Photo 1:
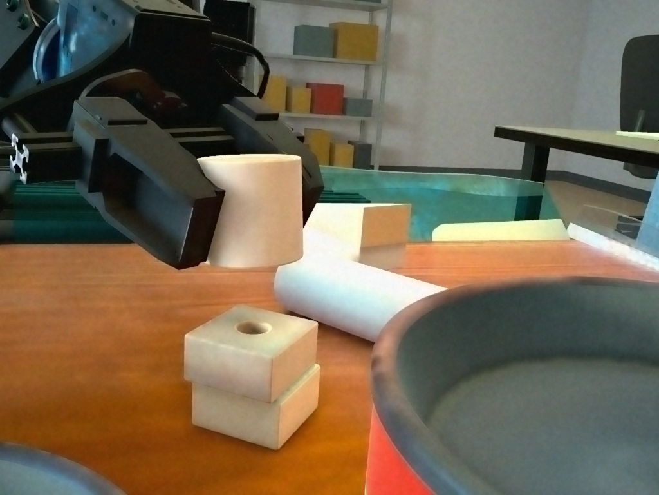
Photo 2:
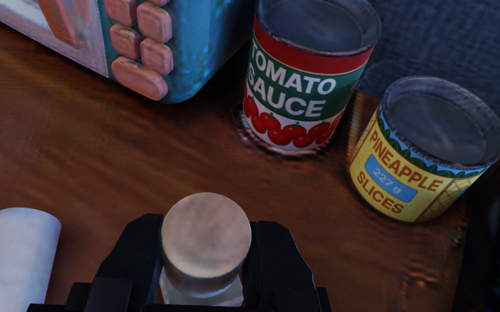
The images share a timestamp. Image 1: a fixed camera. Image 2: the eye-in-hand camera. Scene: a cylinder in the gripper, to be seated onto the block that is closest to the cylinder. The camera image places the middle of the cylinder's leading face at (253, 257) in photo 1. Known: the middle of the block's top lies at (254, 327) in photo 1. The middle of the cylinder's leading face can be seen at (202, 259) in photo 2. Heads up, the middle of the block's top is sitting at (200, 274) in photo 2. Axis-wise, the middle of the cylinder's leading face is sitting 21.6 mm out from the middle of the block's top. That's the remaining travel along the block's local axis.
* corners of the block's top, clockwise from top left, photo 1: (182, 334), (238, 303), (319, 321), (273, 357)
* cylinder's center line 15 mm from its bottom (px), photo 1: (251, 207)
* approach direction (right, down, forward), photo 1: [-0.07, 0.96, 0.26]
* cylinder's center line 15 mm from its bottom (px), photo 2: (204, 246)
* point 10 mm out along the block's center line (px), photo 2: (201, 265)
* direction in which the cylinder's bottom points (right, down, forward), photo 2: [-0.15, 0.50, 0.85]
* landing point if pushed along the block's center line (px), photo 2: (200, 278)
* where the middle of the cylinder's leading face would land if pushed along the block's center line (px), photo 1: (250, 325)

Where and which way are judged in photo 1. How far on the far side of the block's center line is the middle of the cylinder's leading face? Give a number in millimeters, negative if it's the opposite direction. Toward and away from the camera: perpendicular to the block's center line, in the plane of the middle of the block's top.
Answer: 1.6

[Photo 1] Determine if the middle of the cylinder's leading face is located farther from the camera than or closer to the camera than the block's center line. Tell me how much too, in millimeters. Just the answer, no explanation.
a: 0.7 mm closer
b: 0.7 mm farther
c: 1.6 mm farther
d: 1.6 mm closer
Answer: c

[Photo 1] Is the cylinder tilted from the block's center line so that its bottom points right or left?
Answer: right

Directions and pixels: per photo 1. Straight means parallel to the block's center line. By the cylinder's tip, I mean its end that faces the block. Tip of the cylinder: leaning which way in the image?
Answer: Right

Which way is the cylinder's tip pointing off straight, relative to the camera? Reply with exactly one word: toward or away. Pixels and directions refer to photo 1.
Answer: toward

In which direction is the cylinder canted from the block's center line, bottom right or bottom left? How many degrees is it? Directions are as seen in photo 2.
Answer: 1.3 deg left

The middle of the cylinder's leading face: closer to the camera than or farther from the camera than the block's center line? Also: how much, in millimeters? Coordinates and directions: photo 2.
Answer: 2.0 mm closer
